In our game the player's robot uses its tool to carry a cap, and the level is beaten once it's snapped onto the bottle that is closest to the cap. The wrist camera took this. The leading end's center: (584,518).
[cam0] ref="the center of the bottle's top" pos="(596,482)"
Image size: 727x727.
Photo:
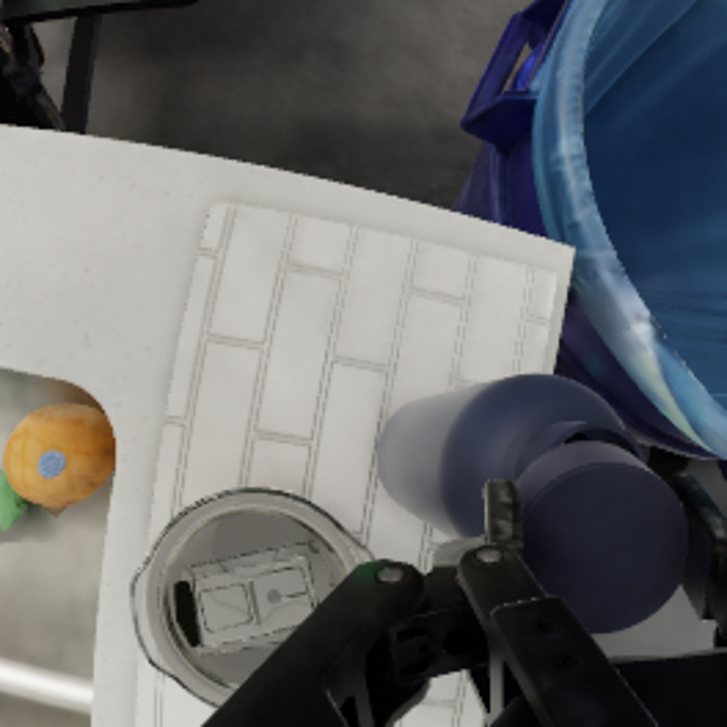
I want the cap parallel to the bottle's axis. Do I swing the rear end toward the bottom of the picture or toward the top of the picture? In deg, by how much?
13° up
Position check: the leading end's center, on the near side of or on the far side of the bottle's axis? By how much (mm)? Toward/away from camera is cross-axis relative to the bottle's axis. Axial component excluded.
10 mm to the near side
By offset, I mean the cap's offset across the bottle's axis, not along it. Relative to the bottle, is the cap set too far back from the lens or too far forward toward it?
Too far forward toward the lens, 10 mm.
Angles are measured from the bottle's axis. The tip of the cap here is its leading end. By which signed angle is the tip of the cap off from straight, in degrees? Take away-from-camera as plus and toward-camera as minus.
+13°
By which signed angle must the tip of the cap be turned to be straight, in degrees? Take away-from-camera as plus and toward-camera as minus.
-13°
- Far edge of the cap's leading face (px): (656,537)
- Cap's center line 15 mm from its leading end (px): (594,536)
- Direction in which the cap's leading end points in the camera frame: [-0.02, -0.19, 0.98]
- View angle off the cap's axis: 20°
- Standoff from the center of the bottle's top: 17 mm
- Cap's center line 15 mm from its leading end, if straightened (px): (610,525)
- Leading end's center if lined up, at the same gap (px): (624,487)
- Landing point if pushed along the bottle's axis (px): (559,511)
